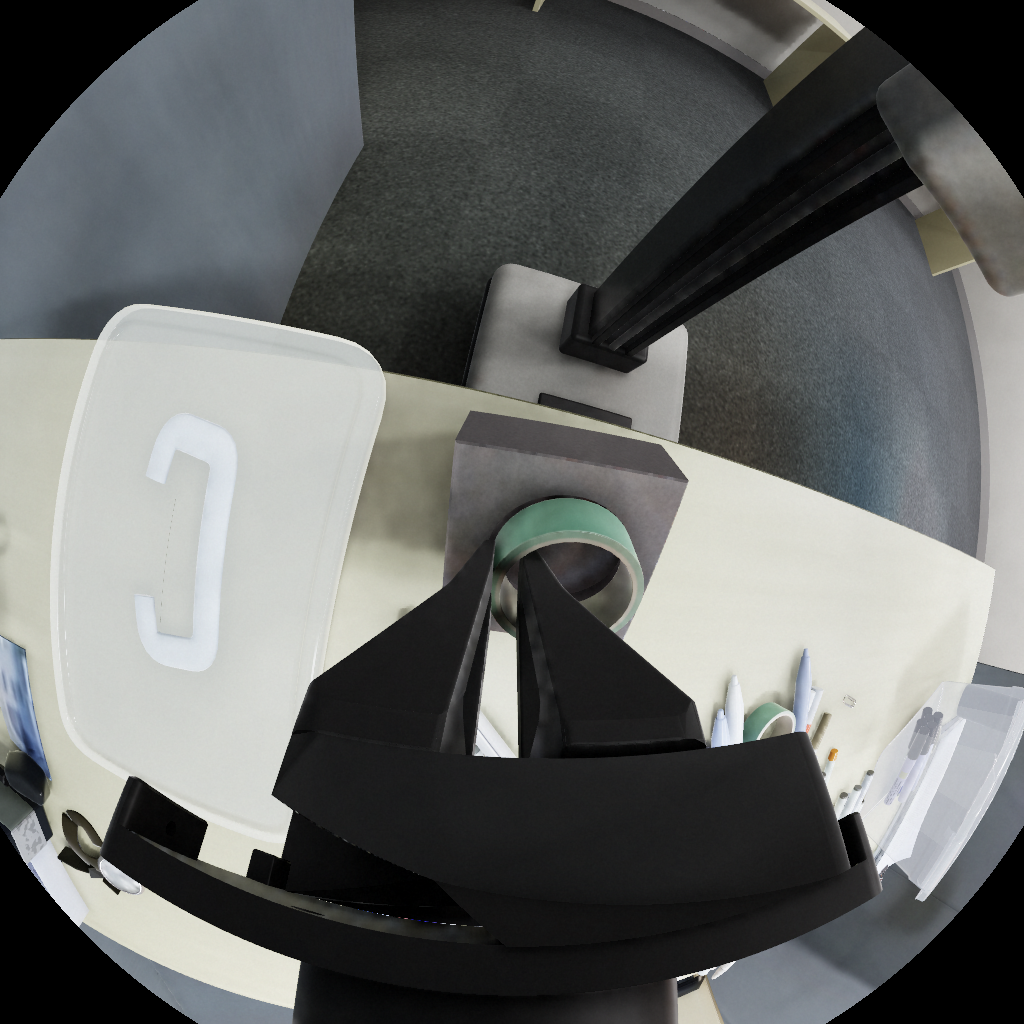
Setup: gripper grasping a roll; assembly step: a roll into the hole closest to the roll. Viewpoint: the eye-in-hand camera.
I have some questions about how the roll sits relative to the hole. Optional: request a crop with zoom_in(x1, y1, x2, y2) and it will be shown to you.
zoom_in(420, 370, 700, 650)
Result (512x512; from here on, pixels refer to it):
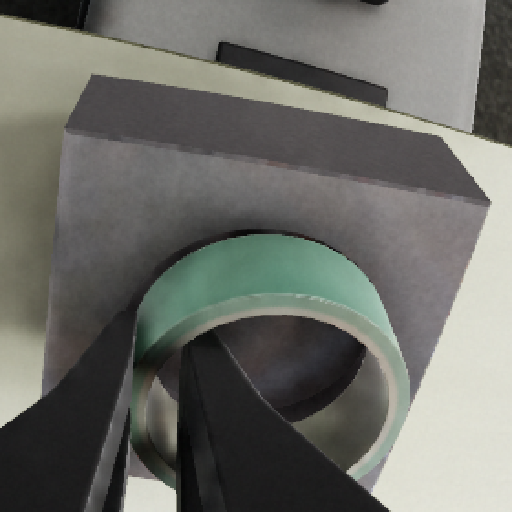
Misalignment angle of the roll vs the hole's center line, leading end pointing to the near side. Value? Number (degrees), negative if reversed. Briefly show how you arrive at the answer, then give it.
If it were straight, the roll would be seen about 36° from end-on
It's seen about 37° from end-on
Its rear end leans 37 - 36 = 1° to the far side, so its leading end points to the near side
Final answer: 1
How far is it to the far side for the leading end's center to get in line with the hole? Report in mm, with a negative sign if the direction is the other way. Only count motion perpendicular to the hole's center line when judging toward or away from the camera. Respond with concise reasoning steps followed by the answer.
Leading end at (259, 348), hole at (254, 348)
Gap along the axis ≈ 3.2 mm
Pushed straight in, it lands at (258, 337)
Its miss has a component of 11.4 px to the near side
Scale that way ≈ 4.76 px/mm
Offset = 11.4 / 4.76 = 2.4 mm
Final answer: 2.4
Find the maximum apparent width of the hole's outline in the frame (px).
267
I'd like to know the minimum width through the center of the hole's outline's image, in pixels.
216
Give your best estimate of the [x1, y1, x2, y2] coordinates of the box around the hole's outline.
[119, 229, 386, 446]
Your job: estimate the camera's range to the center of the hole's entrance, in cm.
13.0 cm
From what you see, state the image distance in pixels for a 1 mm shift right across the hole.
5.8
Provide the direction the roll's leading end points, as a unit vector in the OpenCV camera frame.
[0.02, -0.50, 0.87]
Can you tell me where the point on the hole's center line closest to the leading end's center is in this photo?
(255, 360)
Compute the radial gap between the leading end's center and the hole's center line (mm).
2.6
